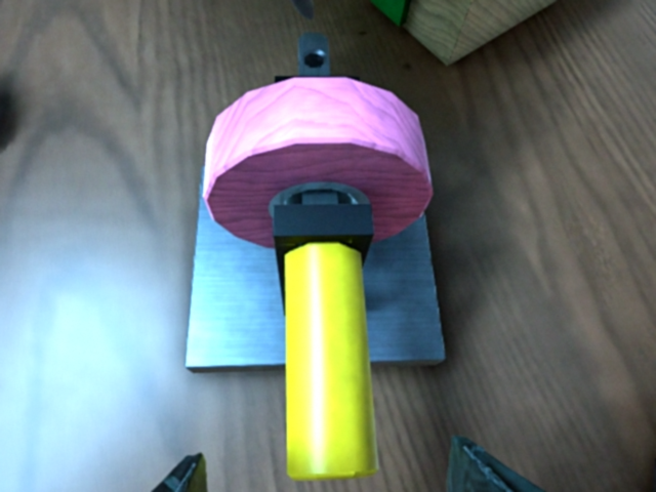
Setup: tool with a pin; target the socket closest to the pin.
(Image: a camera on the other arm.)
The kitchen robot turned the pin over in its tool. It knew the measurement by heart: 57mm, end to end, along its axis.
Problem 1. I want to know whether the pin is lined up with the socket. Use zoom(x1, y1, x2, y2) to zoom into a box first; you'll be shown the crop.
zoom(270, 0, 390, 120)
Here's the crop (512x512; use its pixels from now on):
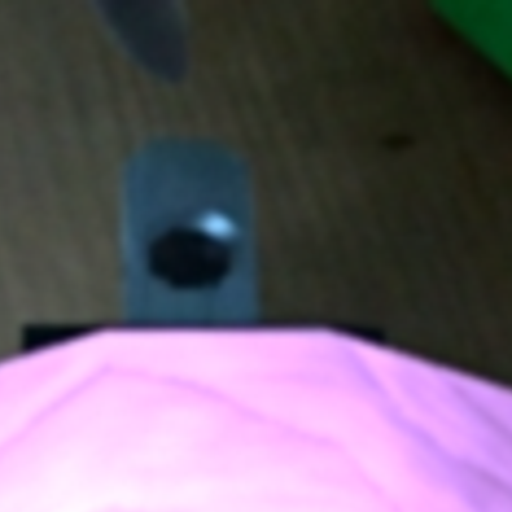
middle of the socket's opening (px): [190, 249]
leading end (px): [175, 70]
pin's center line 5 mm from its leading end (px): [157, 38]
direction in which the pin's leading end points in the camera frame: [0.25, 0.00, 0.97]
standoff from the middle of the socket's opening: 13.9 mm
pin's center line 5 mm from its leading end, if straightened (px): [177, 13]
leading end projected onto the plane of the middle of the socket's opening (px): [173, 214]
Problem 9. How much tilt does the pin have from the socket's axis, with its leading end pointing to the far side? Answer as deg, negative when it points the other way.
24
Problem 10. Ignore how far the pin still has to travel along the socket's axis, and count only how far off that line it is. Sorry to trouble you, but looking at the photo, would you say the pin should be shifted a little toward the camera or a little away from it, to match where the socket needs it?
toward
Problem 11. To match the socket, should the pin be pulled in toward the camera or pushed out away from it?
Pulled in
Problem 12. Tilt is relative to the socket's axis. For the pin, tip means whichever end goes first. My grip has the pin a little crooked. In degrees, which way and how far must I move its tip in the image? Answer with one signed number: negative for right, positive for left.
17°
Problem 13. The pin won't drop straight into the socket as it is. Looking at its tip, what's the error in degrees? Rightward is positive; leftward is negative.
+17°
